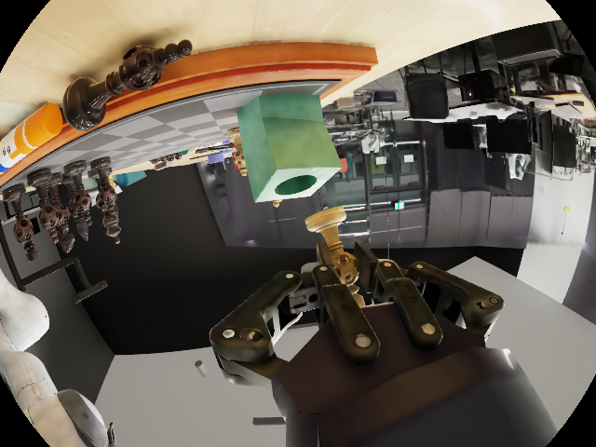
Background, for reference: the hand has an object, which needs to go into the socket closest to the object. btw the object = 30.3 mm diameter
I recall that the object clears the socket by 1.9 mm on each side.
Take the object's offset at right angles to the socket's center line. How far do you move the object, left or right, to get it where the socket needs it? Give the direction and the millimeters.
13.6 mm left
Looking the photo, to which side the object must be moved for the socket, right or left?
Left
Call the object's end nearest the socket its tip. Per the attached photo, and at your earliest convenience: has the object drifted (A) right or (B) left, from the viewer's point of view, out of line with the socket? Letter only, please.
A
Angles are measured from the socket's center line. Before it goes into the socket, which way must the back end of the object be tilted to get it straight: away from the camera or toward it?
The back end must be tilted 3° toward the camera.
